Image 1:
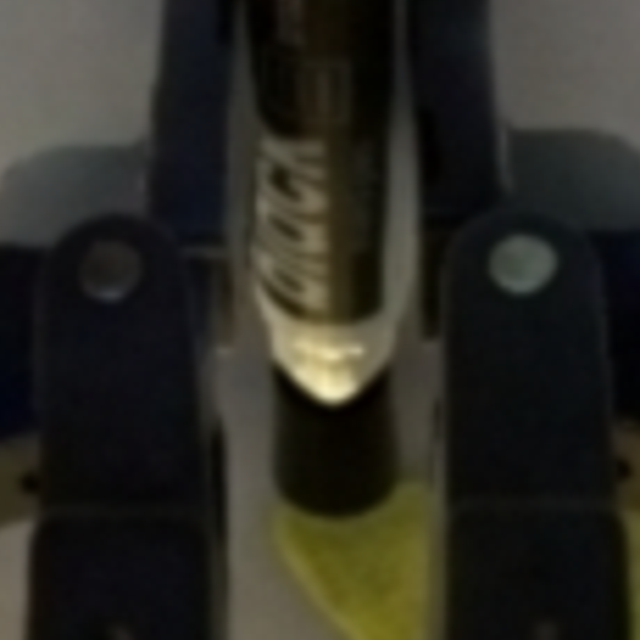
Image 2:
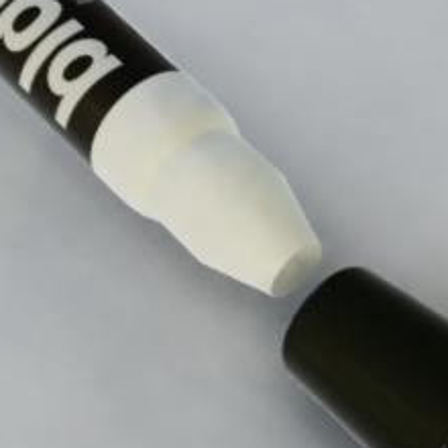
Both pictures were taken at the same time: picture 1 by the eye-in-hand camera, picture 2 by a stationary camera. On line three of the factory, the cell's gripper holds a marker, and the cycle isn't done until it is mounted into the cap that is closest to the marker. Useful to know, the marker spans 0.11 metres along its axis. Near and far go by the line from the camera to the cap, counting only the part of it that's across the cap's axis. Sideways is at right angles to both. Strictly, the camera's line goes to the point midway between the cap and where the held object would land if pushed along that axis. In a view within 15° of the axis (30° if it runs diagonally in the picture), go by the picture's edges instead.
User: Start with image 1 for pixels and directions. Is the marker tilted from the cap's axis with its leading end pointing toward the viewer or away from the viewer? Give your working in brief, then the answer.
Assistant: If it were straight, the marker would be seen about 35° from end-on
It's seen about 26° from end-on
Its tail end leans 35 - 26 = 9° toward the viewer, so its leading end points away from the viewer
Answer: away
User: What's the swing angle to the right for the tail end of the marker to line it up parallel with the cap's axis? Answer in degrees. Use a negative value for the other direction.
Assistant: -1
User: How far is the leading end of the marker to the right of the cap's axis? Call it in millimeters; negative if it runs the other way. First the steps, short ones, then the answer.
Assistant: Leading end at x=332, y=370, cap at x=331, y=369
Gap along the axis ≈ 5.7 mm
Pushed straight in, it lands at x=334, y=396
Its miss has a component of 1.0 px to the right
Scale that way ≈ 7.95 px/mm
Offset = 1.0 / 7.95 = 0.1 mm
Answer: 0.1
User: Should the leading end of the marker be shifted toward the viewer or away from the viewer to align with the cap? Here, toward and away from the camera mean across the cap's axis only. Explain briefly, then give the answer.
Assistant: Image 1: leading end at x=332, y=370, cap at x=331, y=369
Image 2: leading end at x=296, y=271, cap at x=329, y=322
Let g be the gap along the axis, d the offset away from image 1's camera, and s the offset to the right in image 1
s ≈ 0.1 mm
In image 1 it looks -0.1 mm out along the axis: 0.57 g + 0.82 d = -0.1
In image 2 it looks 6.6 mm out along the axis: 0.89 g - 0.39 d - 0.25 s = 6.6
Solving: g = 5.7 mm, d = -4.1 mm
Answer: away
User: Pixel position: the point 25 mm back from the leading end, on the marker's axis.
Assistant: x=332, y=272
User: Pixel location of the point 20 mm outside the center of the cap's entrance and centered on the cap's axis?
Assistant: x=327, y=273
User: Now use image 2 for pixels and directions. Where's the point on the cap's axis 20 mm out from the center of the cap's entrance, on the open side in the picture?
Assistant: x=216, y=234
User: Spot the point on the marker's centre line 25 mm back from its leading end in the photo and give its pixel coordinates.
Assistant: x=163, y=144
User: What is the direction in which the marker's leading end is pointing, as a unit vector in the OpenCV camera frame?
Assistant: [0.64, 0.62, -0.45]
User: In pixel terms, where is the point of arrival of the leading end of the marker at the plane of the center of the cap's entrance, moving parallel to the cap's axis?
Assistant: x=331, y=297
